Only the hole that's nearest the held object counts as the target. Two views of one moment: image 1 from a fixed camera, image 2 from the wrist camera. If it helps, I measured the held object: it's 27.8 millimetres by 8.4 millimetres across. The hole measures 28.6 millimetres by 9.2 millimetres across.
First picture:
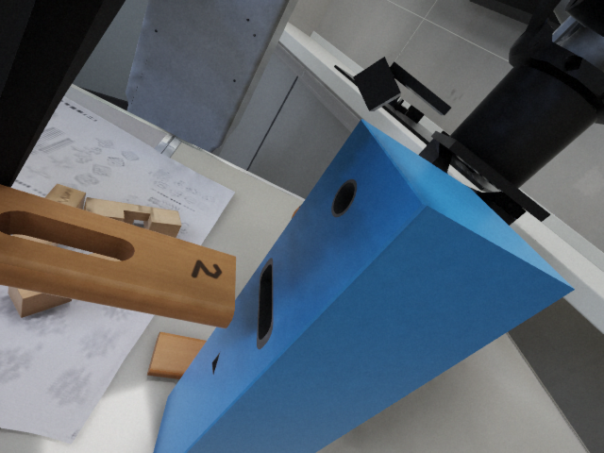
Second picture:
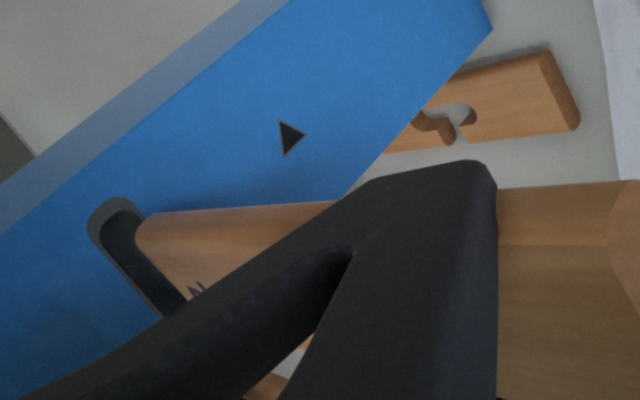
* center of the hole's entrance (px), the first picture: (265,298)
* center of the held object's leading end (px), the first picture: (230,289)
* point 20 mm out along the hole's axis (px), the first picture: (208,280)
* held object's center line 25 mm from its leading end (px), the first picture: (150,268)
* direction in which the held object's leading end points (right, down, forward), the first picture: [0.85, 0.33, 0.42]
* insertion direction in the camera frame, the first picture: [0.85, 0.37, 0.37]
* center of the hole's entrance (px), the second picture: (153,269)
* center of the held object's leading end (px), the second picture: (191,272)
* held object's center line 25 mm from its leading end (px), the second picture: (258,279)
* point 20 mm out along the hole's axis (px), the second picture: (200,279)
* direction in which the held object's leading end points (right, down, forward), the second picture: [-0.60, 0.04, 0.80]
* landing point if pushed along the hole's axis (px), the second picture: (163,267)
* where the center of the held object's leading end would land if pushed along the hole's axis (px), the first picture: (262,299)
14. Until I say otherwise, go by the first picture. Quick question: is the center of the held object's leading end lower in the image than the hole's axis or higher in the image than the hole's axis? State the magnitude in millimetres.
0.4 mm lower
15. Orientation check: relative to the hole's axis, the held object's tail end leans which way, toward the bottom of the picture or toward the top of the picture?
down
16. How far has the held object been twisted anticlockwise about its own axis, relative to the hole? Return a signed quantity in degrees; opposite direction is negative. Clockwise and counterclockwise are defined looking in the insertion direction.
2.2
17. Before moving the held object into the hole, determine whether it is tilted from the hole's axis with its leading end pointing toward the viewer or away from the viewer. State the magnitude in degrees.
2.5° away
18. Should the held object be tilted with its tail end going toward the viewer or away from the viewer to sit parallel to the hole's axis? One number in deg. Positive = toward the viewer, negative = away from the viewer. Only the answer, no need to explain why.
-2.5
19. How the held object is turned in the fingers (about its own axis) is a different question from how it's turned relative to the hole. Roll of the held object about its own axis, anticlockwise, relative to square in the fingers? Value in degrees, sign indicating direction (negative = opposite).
1.4
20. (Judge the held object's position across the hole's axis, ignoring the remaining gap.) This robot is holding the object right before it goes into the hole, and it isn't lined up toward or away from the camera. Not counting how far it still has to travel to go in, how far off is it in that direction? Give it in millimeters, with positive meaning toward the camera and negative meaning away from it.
-2.4 mm
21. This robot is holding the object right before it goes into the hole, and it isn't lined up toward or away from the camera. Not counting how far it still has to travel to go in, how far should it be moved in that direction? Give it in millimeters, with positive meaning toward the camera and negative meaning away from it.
+2.4 mm
